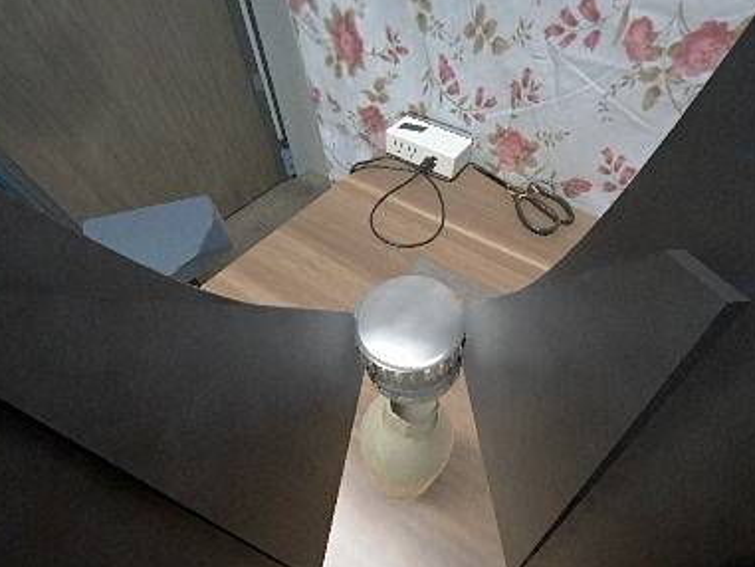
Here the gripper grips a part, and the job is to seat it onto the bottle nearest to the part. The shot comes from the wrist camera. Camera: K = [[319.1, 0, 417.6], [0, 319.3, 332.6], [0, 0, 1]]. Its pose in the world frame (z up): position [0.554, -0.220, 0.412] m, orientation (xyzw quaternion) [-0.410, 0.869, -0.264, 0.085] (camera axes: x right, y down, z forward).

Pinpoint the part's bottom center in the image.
[414, 361]
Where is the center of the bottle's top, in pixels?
[412, 399]
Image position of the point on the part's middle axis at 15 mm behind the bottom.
[411, 341]
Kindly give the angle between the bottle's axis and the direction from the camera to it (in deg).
21
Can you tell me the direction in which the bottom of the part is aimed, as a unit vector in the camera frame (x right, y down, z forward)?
[0.05, 0.50, 0.87]
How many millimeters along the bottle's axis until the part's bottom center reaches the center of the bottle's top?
Hard to tell from this far: about 42 to 60 mm. A closer look would help.
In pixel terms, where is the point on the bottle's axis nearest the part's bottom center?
[420, 346]
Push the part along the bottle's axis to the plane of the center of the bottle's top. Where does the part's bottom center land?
[408, 410]
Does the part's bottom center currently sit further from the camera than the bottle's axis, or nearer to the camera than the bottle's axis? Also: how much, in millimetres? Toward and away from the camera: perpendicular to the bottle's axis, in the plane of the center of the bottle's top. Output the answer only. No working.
6.2 mm nearer
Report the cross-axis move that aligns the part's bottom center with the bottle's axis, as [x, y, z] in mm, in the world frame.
[3.1, -5.6, 0.0]
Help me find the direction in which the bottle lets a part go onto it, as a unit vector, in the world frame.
[0.00, 0.00, -1.00]
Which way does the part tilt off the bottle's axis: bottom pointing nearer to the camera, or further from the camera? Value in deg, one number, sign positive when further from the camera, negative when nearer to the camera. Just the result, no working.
3
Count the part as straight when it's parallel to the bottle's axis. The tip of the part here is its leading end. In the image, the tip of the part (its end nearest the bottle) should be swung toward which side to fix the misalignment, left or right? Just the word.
left
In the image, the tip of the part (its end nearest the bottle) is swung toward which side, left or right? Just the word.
right
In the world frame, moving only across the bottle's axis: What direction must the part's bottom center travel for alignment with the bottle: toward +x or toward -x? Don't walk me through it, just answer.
+x
